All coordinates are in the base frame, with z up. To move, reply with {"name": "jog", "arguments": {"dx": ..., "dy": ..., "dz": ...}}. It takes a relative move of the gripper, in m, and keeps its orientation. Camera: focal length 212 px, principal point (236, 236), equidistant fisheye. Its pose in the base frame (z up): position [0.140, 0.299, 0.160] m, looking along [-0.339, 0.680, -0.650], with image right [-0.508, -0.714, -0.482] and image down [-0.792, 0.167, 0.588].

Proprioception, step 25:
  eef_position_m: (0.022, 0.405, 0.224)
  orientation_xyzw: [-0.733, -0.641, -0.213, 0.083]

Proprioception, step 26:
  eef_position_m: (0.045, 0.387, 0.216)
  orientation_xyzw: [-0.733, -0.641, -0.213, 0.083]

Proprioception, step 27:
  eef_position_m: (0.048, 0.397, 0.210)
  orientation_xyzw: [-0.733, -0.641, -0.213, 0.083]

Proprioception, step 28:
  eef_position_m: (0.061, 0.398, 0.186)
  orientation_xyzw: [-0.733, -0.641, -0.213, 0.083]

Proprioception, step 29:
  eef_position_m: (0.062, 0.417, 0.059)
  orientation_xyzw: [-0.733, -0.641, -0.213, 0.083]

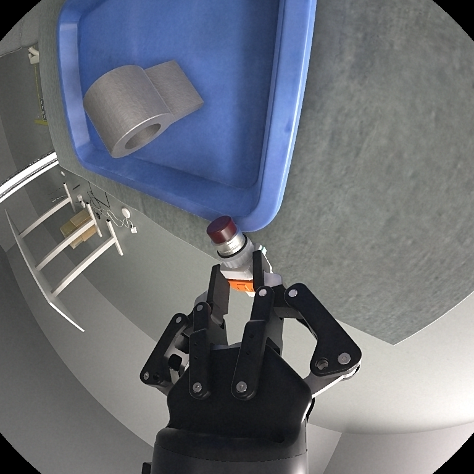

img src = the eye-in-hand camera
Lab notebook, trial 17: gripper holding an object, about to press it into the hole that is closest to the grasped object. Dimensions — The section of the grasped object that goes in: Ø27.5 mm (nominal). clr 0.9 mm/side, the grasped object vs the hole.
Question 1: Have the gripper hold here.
{"name": "jog", "arguments": {"dx": 0.000, "dy": 0.000, "dz": 0.000}}

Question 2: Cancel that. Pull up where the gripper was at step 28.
(0.061, 0.398, 0.186)
